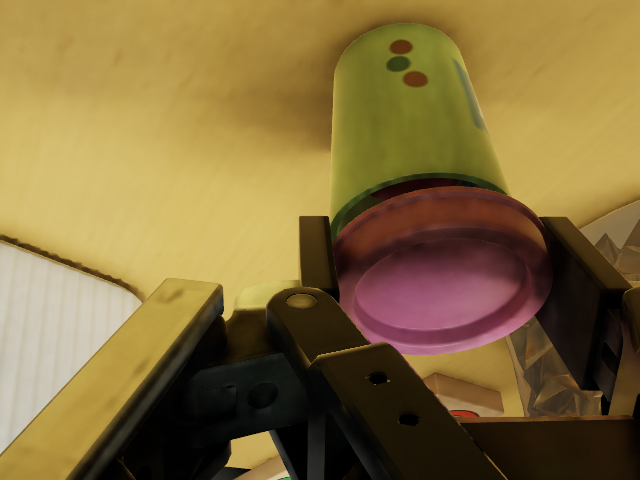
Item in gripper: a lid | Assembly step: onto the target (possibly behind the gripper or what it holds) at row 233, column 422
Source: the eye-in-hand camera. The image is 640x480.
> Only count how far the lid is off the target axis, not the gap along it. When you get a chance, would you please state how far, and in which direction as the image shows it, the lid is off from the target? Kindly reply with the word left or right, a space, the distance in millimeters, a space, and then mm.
right 2.0 mm

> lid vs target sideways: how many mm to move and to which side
2.0 mm, left

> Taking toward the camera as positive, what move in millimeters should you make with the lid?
-6.5 mm

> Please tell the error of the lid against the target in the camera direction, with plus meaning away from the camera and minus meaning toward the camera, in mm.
-6.5 mm

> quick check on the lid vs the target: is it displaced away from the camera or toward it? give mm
toward the camera, 6.5 mm

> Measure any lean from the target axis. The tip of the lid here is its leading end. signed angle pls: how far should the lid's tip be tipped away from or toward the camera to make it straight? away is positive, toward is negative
-6°
